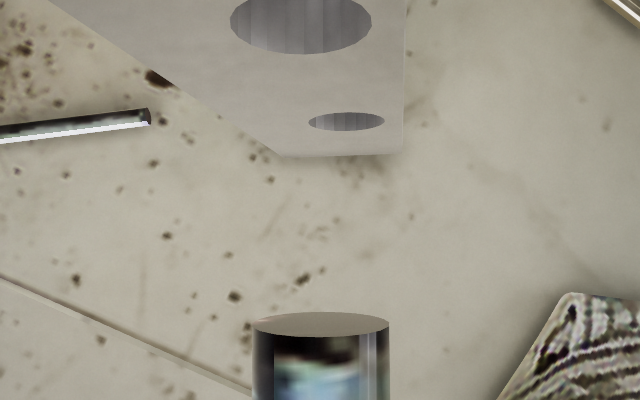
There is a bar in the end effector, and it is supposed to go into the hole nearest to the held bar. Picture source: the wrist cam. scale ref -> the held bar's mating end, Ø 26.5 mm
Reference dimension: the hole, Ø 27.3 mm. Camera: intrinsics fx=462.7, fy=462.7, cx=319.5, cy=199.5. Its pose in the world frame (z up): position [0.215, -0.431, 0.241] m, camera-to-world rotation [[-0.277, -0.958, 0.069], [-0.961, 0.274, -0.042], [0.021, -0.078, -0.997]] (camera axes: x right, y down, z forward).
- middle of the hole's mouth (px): [301, 27]
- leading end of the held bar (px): [320, 322]
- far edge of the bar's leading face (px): [319, 311]
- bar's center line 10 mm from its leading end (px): [320, 375]
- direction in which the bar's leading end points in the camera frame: [-0.01, -1.00, 0.08]
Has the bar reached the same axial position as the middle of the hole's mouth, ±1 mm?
no
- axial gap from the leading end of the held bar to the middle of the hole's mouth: 58 mm
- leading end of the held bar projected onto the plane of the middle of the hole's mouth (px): [317, 36]
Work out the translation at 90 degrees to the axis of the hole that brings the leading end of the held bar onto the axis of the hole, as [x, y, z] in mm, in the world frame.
[0.9, 3.2, 4.5]
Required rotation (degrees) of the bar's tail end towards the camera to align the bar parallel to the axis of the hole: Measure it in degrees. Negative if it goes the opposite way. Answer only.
0
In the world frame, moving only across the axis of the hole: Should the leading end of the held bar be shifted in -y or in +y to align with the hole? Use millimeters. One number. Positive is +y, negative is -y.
3
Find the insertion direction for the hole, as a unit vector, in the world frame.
[0.96, -0.27, 0.00]
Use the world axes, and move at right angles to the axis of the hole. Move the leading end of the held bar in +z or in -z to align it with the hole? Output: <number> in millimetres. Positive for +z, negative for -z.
5
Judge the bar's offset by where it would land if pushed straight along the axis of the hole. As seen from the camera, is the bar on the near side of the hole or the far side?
far
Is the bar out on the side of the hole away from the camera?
Yes
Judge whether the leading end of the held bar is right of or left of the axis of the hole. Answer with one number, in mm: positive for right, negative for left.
3
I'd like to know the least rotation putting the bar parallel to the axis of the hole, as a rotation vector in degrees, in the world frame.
[0, 0, 0]
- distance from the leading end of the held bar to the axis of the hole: 6 mm
